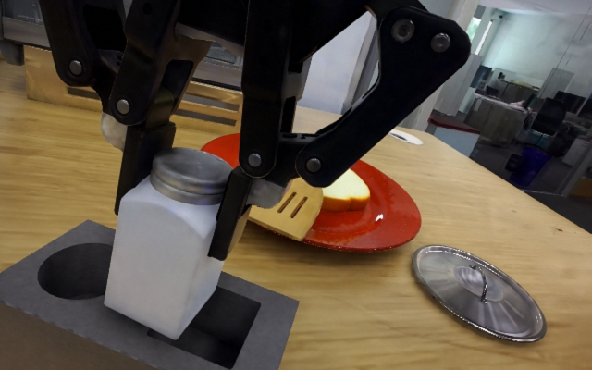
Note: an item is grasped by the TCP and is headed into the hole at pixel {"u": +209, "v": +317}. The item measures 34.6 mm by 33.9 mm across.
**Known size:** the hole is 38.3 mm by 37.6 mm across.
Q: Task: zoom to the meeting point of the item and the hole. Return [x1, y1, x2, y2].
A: [0, 40, 330, 370]
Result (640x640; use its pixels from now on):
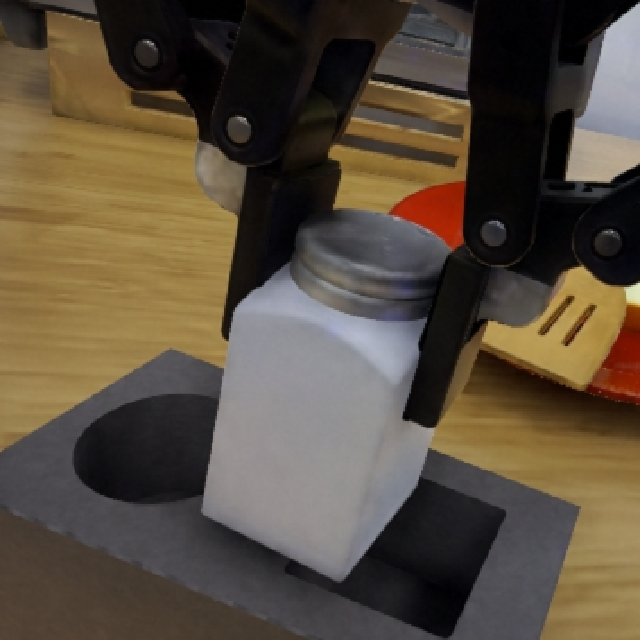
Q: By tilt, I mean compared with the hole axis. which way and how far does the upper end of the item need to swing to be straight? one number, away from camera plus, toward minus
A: -2.9°
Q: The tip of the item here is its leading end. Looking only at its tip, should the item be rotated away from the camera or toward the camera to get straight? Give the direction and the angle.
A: Away from the camera, 2.9°
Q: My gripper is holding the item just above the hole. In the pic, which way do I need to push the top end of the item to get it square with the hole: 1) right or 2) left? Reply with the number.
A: 2
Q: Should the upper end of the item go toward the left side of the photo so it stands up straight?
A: Yes
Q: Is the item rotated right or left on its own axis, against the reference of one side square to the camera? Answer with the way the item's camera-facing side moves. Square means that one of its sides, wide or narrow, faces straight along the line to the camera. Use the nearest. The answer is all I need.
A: left
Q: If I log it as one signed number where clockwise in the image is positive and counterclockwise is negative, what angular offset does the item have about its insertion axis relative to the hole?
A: 2.3°
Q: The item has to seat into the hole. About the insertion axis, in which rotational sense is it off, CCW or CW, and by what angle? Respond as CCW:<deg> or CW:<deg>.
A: CW:2.3
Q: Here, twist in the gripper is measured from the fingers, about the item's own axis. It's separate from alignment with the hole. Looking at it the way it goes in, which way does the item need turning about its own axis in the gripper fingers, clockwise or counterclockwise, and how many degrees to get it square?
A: 2.3° counterclockwise
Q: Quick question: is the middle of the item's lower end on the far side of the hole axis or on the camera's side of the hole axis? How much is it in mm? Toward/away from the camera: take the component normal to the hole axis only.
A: 6.7 mm to the far side
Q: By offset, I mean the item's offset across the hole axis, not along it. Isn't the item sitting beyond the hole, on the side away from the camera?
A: Yes
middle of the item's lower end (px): (318, 499)
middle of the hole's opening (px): (406, 538)
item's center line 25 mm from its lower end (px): (339, 412)
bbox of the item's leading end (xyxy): [198, 431, 417, 585]
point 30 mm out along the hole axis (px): (428, 438)
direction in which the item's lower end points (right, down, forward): [-0.33, 0.87, 0.36]
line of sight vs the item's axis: 46.4°
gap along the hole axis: 2.5 mm
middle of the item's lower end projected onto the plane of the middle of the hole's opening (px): (316, 507)
